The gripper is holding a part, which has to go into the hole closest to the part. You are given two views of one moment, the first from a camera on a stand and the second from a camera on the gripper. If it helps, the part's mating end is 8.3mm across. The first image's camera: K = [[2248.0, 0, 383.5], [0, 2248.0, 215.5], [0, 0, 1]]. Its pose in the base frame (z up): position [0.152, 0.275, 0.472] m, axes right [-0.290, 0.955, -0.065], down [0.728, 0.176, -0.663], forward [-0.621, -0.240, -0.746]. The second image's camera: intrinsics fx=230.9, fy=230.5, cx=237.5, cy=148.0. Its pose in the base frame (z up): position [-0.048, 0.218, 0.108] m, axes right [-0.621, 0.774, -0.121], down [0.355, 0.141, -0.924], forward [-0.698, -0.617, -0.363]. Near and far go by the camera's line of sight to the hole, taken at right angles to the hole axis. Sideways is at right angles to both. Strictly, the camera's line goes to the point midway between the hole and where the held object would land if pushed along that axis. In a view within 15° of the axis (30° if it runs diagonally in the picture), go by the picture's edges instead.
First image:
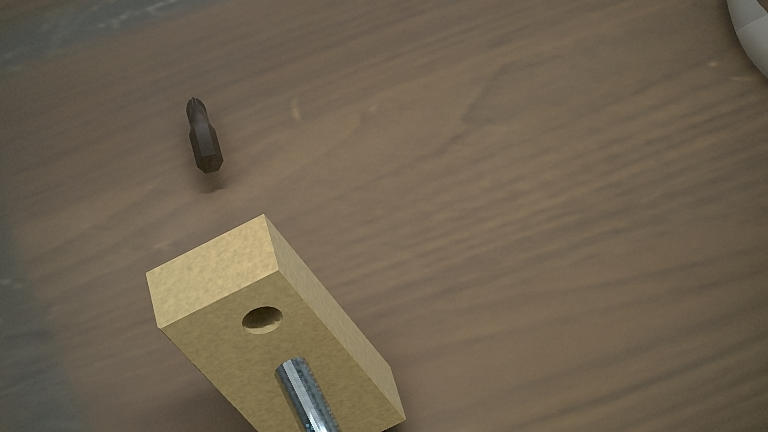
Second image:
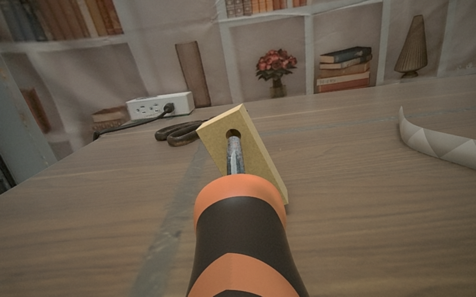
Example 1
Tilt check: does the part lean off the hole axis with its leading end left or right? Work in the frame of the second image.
left
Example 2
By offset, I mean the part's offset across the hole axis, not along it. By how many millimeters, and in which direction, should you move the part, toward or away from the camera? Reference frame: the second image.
3.4 mm away from the camera
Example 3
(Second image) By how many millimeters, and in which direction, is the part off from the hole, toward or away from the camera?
3.4 mm toward the camera
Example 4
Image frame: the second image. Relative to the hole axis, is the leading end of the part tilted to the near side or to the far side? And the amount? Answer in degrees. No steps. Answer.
near side, 2.6 deg
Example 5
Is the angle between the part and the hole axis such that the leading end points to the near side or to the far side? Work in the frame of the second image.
near side
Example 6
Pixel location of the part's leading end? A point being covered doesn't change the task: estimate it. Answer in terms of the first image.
[290, 367]
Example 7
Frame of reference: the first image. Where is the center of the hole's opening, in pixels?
[262, 320]
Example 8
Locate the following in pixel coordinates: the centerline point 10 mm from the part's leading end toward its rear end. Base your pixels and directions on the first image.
[307, 402]
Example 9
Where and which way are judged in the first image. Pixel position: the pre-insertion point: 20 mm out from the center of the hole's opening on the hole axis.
[279, 385]
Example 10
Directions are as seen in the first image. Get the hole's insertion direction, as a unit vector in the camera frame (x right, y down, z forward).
[-0.23, -0.72, 0.66]
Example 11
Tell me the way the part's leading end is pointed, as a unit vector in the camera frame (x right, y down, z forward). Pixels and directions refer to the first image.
[-0.41, -0.76, 0.50]
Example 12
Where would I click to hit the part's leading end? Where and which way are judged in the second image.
[233, 142]
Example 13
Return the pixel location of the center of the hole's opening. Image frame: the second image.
[233, 136]
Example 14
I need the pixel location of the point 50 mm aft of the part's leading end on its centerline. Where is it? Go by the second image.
[238, 208]
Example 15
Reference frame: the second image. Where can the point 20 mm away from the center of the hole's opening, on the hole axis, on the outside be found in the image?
[227, 148]
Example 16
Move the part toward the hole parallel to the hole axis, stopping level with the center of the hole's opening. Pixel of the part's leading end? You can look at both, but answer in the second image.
[238, 133]
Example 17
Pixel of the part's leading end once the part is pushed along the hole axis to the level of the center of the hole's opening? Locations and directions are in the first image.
[275, 312]
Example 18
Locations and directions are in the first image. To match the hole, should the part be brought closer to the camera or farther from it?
Farther
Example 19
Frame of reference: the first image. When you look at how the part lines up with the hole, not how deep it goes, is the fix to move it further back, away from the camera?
Yes
